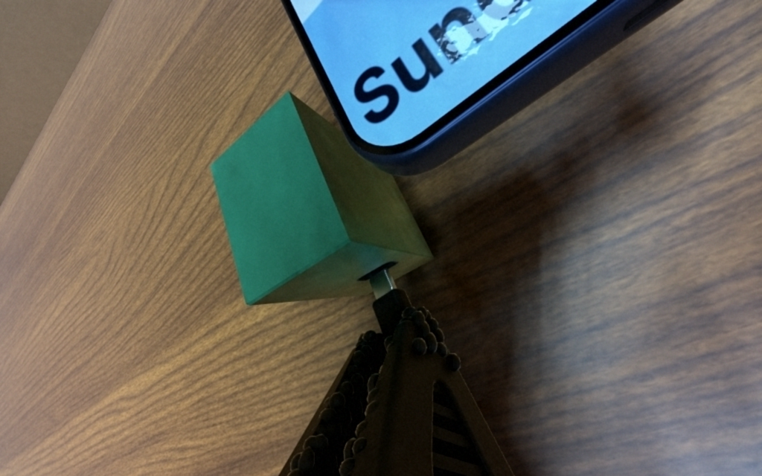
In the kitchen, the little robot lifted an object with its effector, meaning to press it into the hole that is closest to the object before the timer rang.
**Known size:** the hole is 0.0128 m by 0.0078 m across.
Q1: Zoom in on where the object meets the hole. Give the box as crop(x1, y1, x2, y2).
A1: crop(330, 240, 430, 340)
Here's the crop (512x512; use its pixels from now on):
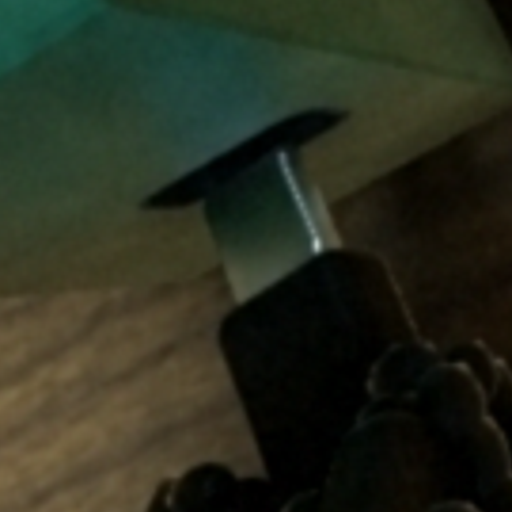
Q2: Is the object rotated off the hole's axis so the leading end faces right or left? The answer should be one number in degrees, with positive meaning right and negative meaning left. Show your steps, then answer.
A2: Leading end at [246, 170]
10 mm back along its center line: [306, 317]
If it were straight, that would be at [310, 319]
The difference has a component of 2.3 px left
At about 16.58 px/mm, that's 2.3 / 16.58 = 0.1 mm
Its rear end leans asin(0.1 / 10) = 1° that way, so its leading end points right
Answer: 1
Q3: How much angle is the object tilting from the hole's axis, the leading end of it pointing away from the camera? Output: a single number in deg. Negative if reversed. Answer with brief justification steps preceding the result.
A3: If it were straight, the object would be seen about 77° from end-on
It's seen about 71° from end-on
Its rear end leans 77 - 71 = 6° toward the camera, so its leading end points away from the camera
Answer: 6
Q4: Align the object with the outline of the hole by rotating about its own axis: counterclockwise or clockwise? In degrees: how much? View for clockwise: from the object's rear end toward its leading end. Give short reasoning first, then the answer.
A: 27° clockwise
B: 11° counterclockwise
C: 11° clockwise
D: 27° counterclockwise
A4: Across its leading end, its midline runs from [203, 201] to [291, 137]
Matched to the hole, that would run from [196, 200] to [298, 138]
So it's rolled about 11° counterclockwise
Answer: C
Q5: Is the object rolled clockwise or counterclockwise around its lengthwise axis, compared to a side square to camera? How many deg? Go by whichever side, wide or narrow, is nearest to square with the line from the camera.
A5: counterclockwise, 36°
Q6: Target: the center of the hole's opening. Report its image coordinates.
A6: [245, 160]
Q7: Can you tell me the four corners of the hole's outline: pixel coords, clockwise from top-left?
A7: [134, 205], [300, 109], [353, 116], [196, 204]
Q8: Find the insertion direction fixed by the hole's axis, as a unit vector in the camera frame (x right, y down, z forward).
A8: [-0.39, -0.86, 0.32]
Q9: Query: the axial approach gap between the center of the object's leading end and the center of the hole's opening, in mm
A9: 0.6 mm
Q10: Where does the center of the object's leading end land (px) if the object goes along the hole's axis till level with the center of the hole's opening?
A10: [243, 162]
